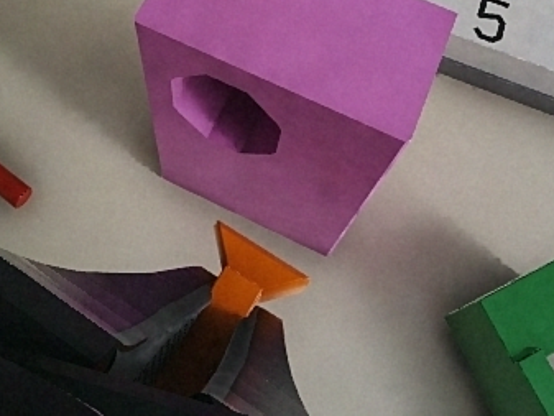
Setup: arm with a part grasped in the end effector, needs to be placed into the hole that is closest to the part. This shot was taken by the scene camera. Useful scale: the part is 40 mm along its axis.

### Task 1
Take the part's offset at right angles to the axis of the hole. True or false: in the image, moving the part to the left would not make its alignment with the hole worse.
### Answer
True
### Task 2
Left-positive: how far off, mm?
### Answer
-17 mm
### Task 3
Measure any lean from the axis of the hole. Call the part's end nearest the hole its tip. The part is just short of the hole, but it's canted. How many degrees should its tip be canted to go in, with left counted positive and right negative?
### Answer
+6°
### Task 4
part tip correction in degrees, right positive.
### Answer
-6
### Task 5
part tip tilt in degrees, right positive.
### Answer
6
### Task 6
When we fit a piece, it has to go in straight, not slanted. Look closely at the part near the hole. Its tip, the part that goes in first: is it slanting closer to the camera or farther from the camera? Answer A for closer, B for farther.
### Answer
A
